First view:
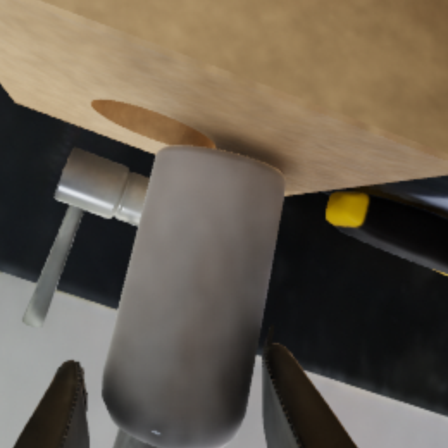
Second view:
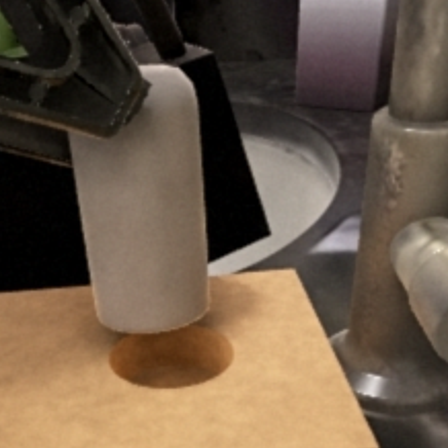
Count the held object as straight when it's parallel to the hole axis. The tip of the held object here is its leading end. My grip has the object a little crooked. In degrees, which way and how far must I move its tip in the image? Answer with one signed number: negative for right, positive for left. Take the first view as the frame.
-6°
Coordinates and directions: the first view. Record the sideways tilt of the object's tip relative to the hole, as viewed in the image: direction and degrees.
Left, 6°
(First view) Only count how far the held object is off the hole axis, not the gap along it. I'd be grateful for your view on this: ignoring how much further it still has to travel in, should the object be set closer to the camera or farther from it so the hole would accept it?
farther
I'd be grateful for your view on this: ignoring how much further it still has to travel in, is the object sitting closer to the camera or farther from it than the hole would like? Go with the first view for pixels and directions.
closer
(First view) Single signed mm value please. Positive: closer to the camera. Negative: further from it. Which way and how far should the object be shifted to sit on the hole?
-2
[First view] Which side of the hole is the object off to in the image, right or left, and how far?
Right, 17 mm
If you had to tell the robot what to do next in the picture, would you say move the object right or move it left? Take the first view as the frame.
I'd say move it left.
